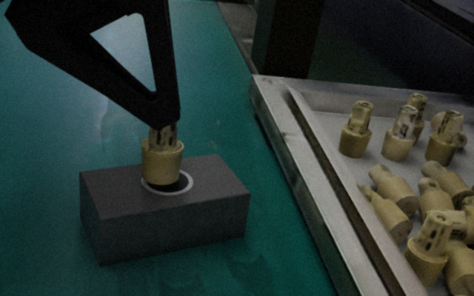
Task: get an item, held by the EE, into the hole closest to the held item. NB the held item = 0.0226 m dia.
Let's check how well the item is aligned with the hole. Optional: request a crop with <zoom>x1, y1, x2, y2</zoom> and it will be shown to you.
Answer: <zoom>100, 100, 210, 210</zoom>
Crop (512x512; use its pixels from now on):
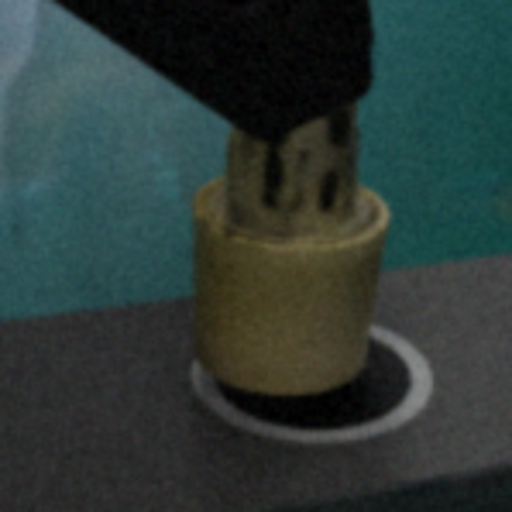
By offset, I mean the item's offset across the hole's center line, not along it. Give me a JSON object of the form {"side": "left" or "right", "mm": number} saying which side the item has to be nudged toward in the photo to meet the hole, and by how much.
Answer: {"side": "right", "mm": 4.0}
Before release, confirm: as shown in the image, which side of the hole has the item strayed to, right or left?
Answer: Left
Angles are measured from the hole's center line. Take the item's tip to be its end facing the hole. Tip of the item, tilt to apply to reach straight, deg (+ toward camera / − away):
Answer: -5.1°
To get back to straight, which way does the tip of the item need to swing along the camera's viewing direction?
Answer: Away from the camera
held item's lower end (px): (280, 357)
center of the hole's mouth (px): (313, 375)
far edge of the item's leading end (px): (283, 318)
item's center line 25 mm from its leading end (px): (294, 162)
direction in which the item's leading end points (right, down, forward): [-0.12, 0.91, 0.40]
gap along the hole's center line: 2.2 mm
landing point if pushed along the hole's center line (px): (279, 372)
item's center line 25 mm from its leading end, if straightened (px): (292, 170)
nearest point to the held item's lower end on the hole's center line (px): (314, 359)
